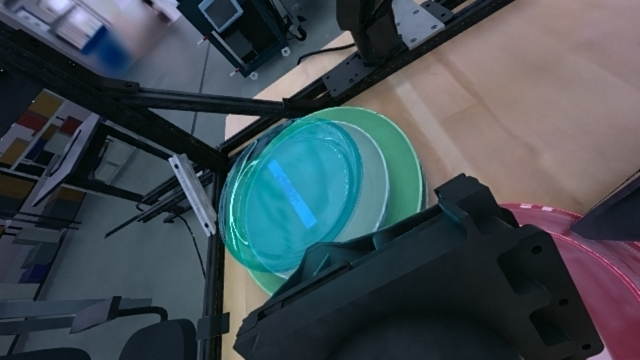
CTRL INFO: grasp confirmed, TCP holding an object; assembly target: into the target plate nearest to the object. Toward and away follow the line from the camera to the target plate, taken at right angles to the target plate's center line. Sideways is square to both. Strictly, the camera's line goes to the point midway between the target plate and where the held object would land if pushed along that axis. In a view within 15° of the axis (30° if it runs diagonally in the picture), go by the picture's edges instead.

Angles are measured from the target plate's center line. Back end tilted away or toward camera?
toward
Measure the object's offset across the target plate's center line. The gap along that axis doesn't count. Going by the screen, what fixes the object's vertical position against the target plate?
Bring it higher
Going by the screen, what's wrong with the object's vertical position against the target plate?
It's low
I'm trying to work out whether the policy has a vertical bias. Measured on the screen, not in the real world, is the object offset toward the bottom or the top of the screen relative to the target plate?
Bottom
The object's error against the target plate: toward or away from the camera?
Toward
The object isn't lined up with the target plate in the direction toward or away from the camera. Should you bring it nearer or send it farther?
Farther
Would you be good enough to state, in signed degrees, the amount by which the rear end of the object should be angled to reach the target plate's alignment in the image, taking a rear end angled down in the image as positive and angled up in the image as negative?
+3.1°
